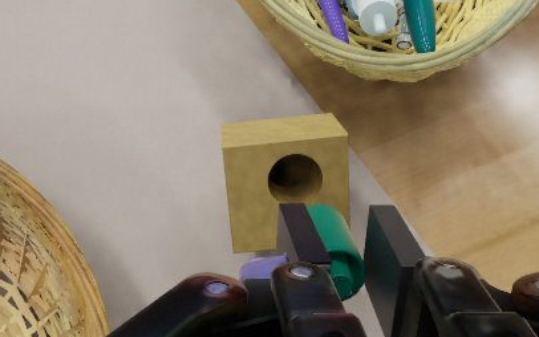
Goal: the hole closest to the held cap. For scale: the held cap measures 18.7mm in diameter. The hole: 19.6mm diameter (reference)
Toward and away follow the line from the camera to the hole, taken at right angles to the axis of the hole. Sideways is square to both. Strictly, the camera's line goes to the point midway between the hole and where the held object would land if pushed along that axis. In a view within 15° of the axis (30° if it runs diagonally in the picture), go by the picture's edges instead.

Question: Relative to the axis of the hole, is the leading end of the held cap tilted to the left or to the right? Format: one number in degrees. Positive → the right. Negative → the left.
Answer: -0.6
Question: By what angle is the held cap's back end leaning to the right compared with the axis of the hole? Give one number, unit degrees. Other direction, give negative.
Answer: 0.6
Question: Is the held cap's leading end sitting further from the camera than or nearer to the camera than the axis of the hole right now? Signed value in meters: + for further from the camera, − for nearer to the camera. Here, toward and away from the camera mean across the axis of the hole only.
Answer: 0.006
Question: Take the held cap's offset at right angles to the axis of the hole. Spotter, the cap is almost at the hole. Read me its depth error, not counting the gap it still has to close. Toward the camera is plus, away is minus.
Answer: -6 mm
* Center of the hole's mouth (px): (295, 180)
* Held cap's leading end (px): (317, 233)
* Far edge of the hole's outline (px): (304, 204)
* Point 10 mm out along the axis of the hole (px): (298, 189)
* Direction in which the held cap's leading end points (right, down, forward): [-0.04, -0.41, 0.91]
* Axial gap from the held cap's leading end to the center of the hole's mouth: 0.035 m
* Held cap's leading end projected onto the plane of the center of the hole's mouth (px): (302, 195)
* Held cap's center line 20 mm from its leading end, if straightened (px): (327, 261)
